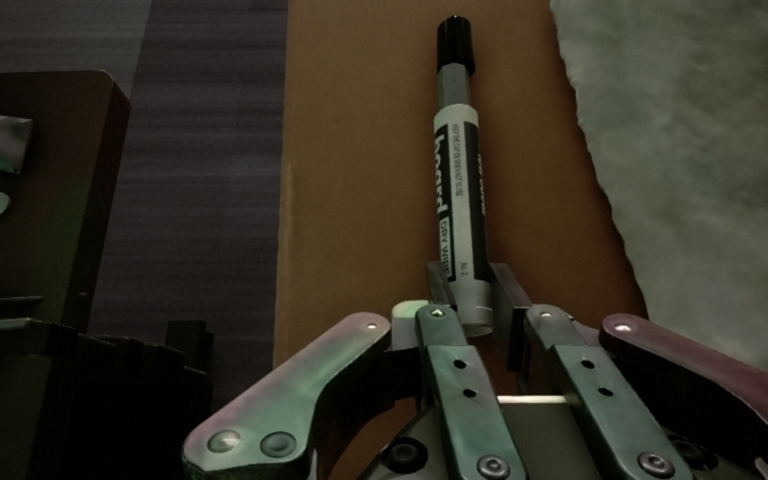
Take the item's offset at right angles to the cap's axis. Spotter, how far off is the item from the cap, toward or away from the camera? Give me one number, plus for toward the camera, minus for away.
+2.2 mm
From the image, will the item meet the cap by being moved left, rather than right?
No
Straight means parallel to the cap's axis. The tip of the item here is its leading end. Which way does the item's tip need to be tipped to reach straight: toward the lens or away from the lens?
Toward the lens, by 2°.
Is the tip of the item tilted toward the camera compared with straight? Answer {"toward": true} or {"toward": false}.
{"toward": false}
